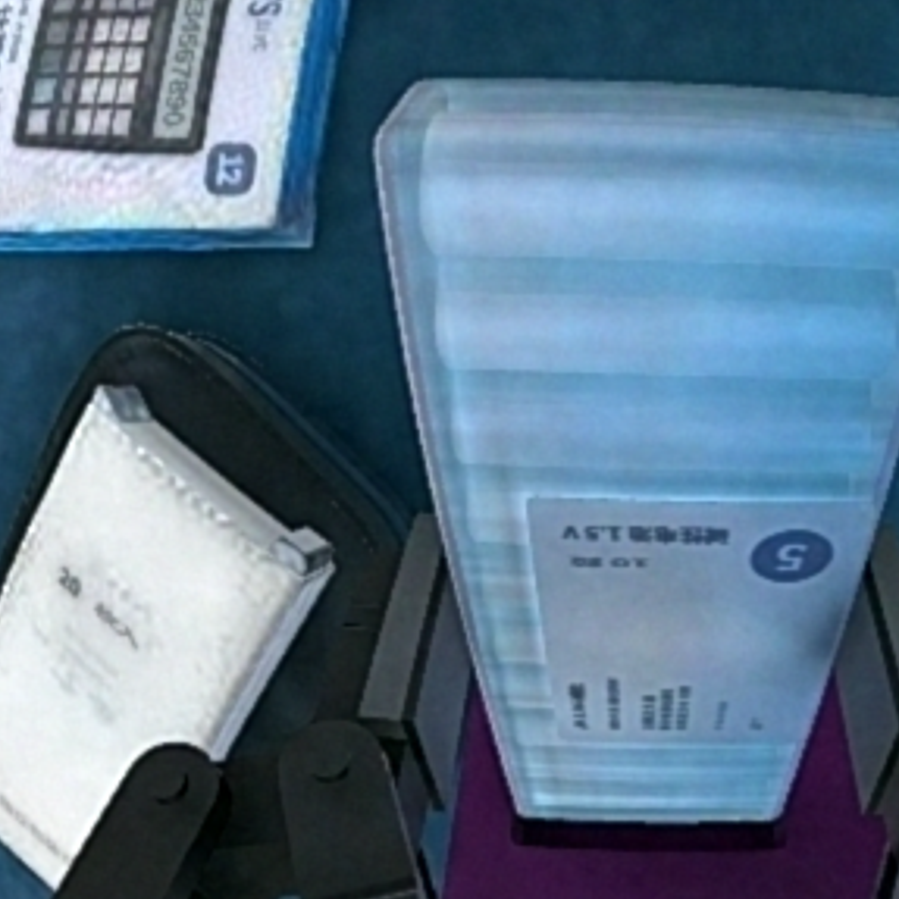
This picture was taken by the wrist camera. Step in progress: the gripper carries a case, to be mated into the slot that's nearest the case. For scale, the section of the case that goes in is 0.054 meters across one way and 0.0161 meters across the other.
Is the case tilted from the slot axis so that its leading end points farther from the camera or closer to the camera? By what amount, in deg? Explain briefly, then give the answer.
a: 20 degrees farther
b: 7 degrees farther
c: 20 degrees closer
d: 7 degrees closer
Leading end at (648, 790)
50 mm back along its center line: (651, 675)
If it were straight, that would be at (652, 647)
The difference has a component of 26.4 px closer to the camera
At about 4.67 px/mm, that's 26.4 / 4.67 = 5.7 mm
Its back end leans asin(5.7 / 50) = 7° that way, so its leading end points farther from the camera
Final answer: b

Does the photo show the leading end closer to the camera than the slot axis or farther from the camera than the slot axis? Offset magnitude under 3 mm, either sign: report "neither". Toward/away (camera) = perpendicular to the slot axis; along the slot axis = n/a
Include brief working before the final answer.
Leading end at (648, 790), slot at (649, 810)
Gap along the axis ≈ 5.1 mm
Pushed straight in, it lands at (648, 801)
Its miss has a component of 8.9 px farther from the camera
Scale that way ≈ 3.93 px/mm
Offset = 8.9 / 3.93 = 2.3 mm
Final answer: neither
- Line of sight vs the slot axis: 28 degrees
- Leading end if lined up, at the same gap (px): (649, 799)
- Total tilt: 6 degrees
